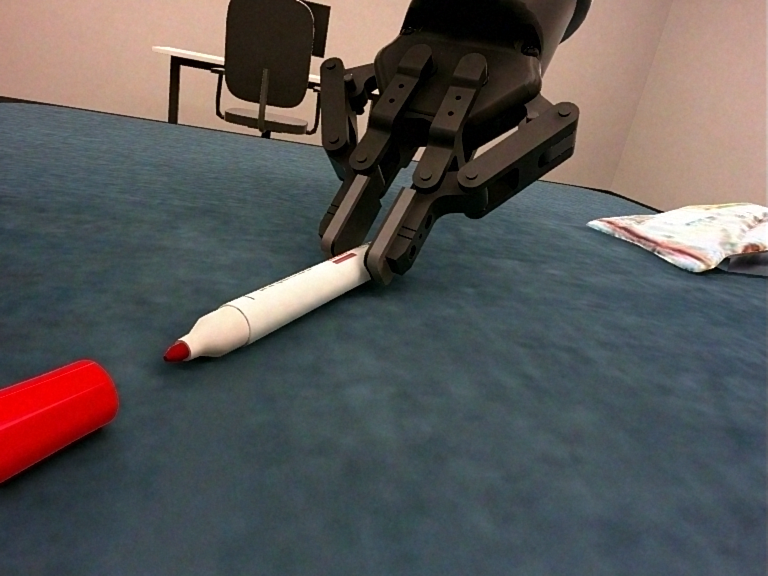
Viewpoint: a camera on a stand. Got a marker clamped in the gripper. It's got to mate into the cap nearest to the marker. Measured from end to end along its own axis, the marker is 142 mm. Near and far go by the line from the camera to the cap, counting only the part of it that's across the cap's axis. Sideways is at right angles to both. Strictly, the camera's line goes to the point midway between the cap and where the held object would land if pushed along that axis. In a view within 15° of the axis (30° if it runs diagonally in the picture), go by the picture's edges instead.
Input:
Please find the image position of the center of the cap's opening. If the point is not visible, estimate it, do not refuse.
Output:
(95, 391)
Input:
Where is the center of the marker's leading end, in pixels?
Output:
(165, 358)
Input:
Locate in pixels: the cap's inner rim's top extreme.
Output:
(82, 364)
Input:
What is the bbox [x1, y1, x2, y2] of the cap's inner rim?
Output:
[75, 363, 115, 418]
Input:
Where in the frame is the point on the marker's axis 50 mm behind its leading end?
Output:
(280, 303)
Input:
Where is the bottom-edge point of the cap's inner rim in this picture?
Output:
(108, 417)
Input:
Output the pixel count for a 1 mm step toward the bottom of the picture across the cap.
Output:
4.4
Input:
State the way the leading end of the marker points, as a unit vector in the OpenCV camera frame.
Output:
[-0.46, 0.27, -0.85]
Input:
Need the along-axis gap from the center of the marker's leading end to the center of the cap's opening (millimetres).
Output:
24 mm
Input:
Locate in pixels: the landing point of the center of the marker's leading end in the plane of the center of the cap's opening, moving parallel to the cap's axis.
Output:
(82, 396)
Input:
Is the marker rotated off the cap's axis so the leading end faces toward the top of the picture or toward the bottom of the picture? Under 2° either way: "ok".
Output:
ok
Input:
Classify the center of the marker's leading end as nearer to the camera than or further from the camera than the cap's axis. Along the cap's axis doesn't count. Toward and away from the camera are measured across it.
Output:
Further
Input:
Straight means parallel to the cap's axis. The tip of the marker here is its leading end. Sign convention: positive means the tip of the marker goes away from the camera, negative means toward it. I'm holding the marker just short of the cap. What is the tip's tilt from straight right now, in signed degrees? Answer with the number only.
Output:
2
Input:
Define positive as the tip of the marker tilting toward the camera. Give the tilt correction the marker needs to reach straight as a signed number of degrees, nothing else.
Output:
2
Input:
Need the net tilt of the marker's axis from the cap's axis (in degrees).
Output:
2°
